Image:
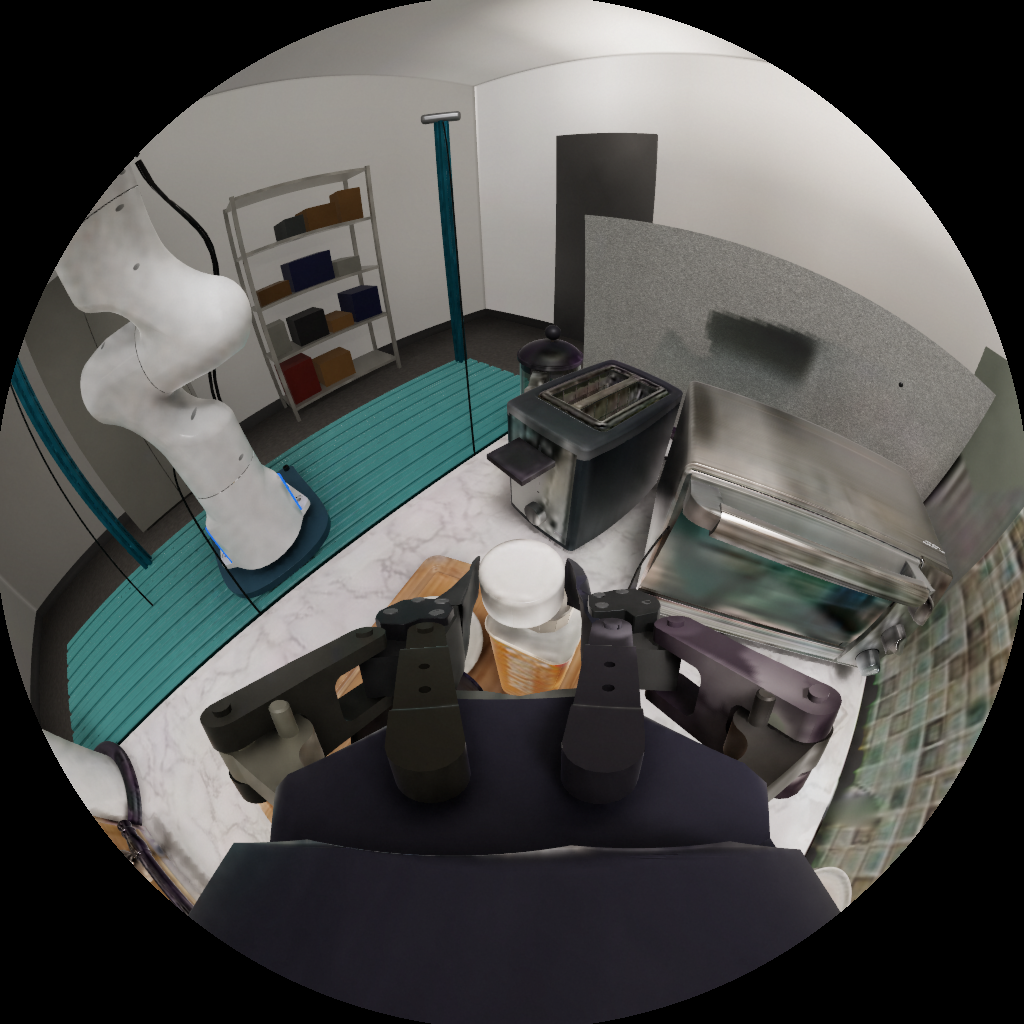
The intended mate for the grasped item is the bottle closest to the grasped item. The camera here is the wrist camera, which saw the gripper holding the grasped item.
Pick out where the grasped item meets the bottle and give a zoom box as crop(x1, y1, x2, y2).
crop(440, 520, 610, 690)
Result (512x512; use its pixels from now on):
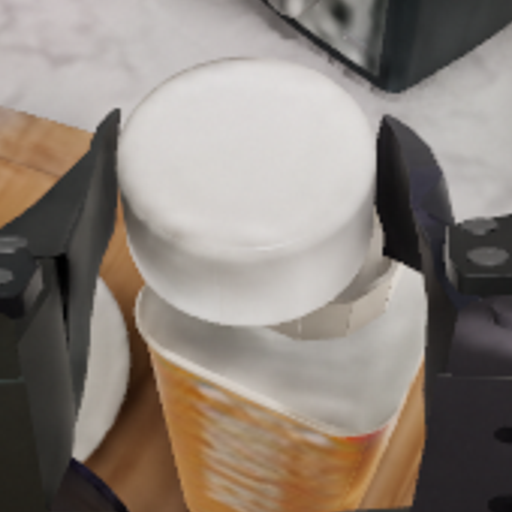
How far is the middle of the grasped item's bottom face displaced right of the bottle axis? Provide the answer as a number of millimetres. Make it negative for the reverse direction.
-12
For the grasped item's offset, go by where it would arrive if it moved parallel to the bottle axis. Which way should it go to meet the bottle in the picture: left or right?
Right
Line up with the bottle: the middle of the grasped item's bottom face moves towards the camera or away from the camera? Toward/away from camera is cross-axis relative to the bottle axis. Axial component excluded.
Away
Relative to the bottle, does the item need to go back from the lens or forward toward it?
Back from the lens, 14 mm.
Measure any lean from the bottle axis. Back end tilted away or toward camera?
away
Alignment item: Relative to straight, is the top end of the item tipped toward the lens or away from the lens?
The top end is tipped 7° away from the lens.
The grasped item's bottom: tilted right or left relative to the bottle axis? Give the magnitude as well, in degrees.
1° right
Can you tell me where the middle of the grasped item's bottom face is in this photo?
(249, 224)
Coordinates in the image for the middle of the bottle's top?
(318, 222)
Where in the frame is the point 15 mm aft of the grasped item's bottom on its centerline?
(248, 170)
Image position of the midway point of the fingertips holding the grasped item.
(248, 177)
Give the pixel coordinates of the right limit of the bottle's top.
(412, 226)
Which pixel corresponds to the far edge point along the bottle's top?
(321, 144)
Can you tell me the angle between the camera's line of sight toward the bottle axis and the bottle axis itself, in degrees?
29
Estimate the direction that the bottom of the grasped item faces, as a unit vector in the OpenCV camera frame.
[0.04, 0.76, 0.65]
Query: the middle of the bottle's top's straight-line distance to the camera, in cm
21.3 cm
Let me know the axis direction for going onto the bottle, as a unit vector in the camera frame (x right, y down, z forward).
[0.02, 0.67, 0.74]
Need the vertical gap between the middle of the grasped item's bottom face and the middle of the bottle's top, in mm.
23
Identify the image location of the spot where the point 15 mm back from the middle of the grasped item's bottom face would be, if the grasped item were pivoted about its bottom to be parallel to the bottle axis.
(249, 179)
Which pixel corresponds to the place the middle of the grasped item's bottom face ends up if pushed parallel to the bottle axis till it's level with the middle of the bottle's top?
(249, 282)
